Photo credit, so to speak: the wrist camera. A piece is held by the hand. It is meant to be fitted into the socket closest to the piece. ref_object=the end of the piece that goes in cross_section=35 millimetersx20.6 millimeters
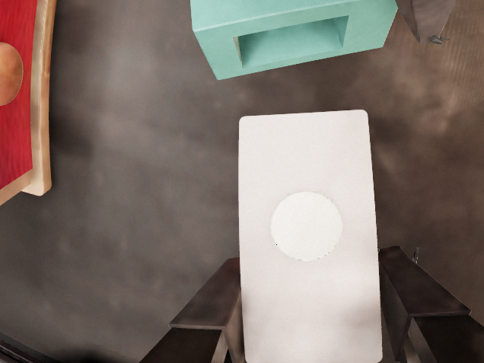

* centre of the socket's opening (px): (292,43)
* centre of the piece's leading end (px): (305,123)
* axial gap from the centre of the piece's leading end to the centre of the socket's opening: 27.2 mm
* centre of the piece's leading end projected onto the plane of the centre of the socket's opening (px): (286,44)

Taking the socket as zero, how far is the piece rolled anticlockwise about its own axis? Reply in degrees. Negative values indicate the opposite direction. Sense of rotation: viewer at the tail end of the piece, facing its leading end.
6

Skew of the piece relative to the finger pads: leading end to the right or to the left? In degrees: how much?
0°

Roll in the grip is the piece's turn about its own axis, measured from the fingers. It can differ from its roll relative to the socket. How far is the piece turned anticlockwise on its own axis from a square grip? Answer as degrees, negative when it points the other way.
4

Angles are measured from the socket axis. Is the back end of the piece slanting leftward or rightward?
It slants leftward.

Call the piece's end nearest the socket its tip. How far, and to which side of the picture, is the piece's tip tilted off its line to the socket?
11° to the right

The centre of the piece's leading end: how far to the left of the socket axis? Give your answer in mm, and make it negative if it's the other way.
1.8

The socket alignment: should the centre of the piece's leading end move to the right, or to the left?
right
